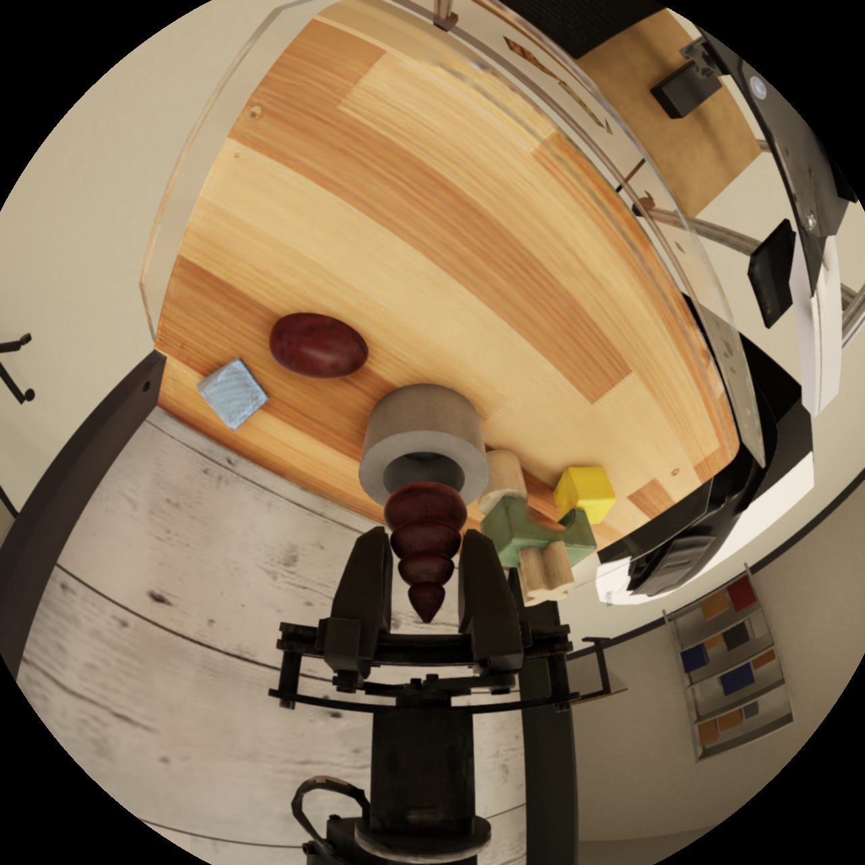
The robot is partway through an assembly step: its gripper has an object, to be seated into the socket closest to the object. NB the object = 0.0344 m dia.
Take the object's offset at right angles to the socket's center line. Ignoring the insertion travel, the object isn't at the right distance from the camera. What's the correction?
Move it farther from the camera.
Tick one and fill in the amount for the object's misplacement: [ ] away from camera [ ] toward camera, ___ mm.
Toward camera, 7.3 mm
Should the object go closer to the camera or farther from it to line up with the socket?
Farther
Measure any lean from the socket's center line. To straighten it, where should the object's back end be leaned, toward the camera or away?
It should be leaned toward the camera.
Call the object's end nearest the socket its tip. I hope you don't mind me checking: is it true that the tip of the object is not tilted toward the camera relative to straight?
No
